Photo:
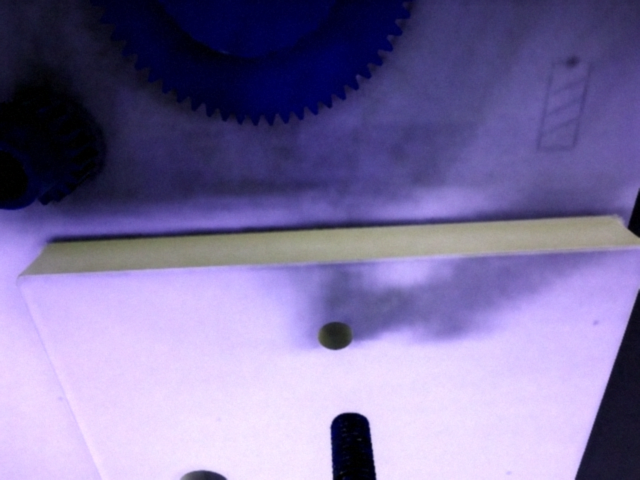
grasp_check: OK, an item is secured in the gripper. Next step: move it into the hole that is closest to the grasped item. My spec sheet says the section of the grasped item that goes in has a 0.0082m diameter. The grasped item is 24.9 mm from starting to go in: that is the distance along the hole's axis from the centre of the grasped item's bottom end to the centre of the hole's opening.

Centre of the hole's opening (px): [335, 336]
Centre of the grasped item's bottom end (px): [349, 423]
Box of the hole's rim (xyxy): [318, 322, 352, 349]
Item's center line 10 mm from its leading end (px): [352, 466]
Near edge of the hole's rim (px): [334, 322]
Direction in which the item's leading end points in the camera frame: [0.00, -0.48, 0.88]
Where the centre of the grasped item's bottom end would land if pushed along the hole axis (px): [342, 344]
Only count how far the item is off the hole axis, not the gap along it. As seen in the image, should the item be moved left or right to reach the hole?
Left
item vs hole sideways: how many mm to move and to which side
2 mm, left
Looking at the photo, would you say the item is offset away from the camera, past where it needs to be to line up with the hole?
Yes
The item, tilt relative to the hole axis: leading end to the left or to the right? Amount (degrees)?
1° right
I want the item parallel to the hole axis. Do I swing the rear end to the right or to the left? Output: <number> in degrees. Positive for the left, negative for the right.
-1
